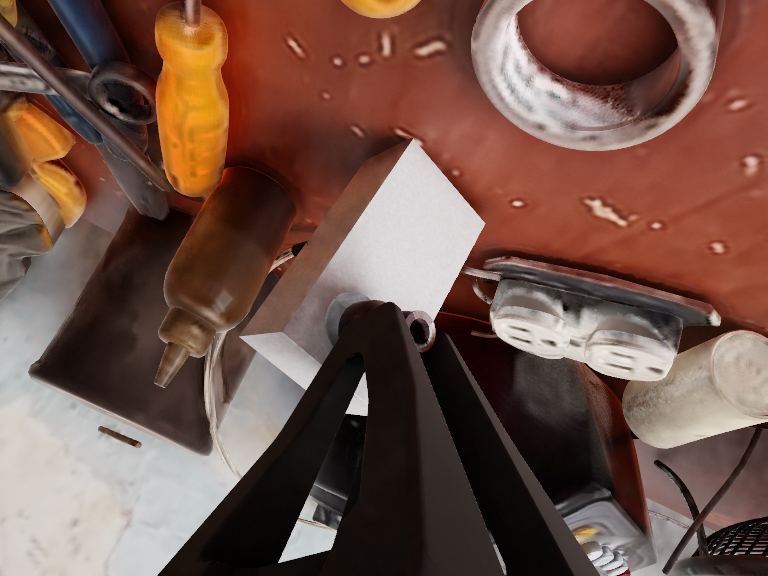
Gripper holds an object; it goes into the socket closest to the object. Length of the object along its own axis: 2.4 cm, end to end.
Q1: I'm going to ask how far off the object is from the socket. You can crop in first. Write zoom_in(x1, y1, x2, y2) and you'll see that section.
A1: zoom_in(280, 230, 420, 370)
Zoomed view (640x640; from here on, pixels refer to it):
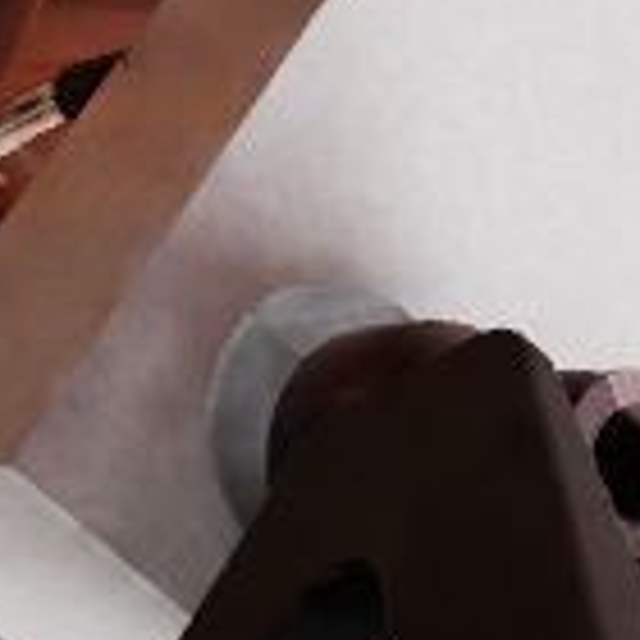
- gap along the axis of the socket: 1.7 mm
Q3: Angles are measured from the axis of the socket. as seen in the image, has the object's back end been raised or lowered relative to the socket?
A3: it's been lowered.
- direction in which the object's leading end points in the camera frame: [-0.62, 0.04, 0.79]
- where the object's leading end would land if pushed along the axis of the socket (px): (350, 465)
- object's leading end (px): (367, 464)
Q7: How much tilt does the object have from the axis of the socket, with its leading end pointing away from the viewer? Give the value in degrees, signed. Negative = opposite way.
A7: -1
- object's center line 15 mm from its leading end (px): (530, 469)
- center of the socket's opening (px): (343, 437)
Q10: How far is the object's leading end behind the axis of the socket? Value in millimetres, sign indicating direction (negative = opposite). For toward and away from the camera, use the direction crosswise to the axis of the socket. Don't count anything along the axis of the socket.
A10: 0.3
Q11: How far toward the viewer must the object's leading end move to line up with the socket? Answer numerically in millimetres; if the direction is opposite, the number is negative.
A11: 0.3
